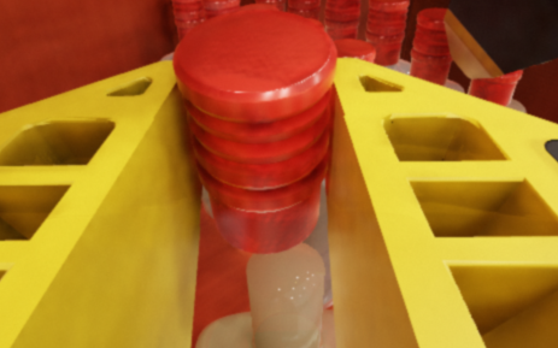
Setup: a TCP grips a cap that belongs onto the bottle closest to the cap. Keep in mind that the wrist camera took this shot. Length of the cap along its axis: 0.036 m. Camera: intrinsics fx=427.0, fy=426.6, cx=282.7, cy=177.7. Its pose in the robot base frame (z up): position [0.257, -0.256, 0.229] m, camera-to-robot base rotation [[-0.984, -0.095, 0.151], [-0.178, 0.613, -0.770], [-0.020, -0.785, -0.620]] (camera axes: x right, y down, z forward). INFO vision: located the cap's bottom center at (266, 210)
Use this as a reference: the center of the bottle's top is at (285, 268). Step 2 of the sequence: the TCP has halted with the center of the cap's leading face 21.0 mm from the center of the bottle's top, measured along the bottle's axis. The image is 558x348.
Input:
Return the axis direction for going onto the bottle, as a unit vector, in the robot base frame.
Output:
[0.00, 0.00, -1.00]

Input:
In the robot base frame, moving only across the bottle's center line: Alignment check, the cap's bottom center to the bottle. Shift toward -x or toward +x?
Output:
-x

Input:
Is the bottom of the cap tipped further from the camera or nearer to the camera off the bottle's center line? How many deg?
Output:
further, 10 degrees

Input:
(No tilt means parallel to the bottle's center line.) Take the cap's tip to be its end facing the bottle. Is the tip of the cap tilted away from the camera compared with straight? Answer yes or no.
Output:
yes

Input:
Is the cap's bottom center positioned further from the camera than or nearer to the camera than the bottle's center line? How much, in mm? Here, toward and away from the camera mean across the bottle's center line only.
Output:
nearer, 2.7 mm

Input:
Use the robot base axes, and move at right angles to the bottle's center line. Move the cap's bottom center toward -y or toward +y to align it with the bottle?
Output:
-y
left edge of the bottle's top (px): (245, 270)
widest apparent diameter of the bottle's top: 79 px
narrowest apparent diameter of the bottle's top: 61 px
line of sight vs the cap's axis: 38 degrees
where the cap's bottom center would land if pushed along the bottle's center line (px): (270, 278)
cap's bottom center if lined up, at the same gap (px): (283, 201)
